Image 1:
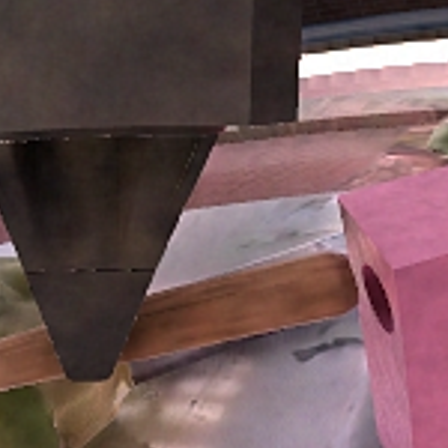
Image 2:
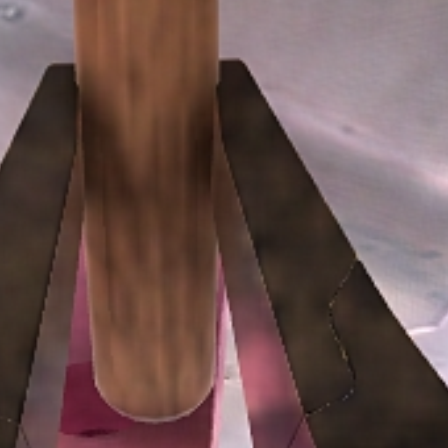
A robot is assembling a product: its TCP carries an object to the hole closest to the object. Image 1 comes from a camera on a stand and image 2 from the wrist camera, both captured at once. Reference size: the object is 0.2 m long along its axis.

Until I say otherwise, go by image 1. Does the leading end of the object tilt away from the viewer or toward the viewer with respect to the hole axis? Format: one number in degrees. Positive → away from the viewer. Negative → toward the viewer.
1

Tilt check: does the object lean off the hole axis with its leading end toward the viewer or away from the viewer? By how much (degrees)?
1° away

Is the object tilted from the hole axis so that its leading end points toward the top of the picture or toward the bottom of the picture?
down

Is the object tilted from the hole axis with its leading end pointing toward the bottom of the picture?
yes

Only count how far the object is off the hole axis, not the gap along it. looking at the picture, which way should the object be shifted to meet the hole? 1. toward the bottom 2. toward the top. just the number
1

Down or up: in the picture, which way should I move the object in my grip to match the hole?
down

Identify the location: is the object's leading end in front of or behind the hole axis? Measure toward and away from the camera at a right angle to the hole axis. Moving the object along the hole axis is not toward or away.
behind

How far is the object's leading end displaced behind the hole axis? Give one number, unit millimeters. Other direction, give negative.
10.0
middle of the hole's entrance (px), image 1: (377, 298)
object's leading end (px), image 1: (352, 278)
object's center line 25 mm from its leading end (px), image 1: (258, 299)
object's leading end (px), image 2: (155, 392)
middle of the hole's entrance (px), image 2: (91, 397)
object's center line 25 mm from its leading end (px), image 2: (152, 310)
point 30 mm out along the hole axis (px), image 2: (78, 287)
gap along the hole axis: 2.5 mm
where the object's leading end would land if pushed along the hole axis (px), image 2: (155, 400)
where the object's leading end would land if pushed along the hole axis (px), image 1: (361, 276)
